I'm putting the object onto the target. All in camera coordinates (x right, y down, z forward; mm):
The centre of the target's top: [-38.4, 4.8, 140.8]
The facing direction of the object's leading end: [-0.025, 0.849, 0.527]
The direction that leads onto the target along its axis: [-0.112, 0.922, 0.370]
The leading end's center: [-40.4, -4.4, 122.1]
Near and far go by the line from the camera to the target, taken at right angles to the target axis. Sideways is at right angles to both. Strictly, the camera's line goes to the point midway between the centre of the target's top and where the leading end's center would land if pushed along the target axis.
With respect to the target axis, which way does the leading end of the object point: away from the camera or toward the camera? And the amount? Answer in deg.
away, 8°
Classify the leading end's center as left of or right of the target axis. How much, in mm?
left, 7.3 mm
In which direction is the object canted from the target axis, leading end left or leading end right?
right
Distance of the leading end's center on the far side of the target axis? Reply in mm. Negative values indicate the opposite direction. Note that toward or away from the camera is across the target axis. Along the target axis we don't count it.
-12.4
